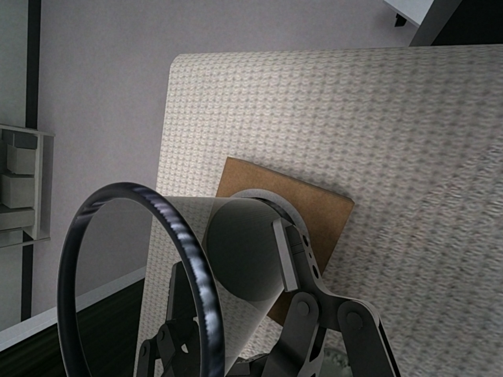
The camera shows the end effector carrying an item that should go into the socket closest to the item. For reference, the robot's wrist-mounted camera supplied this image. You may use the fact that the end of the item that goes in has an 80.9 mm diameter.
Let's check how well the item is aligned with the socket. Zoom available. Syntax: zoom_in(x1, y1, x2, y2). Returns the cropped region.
zoom_in(70, 77, 370, 377)
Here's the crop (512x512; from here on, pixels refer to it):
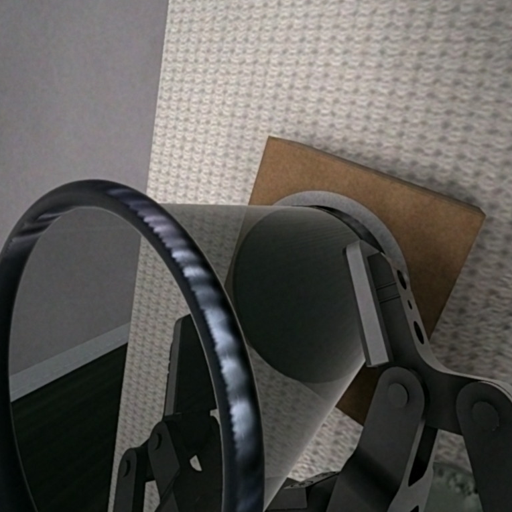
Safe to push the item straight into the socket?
No. Swing the item's back end 3 degrees right and 5 degrees down in the image, pivoting on its leading end. Shift the item 3.0 mm left and 3.1 mm down in the image. Then push it straight in.
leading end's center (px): [302, 289]
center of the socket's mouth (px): [316, 280]
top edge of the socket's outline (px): [317, 205]
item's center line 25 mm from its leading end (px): [273, 304]
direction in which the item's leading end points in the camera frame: [0.46, 0.05, 0.89]
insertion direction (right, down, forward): [0.42, -0.04, 0.91]
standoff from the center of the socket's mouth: 24.0 mm
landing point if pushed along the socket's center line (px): [321, 275]
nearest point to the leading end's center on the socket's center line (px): [297, 295]
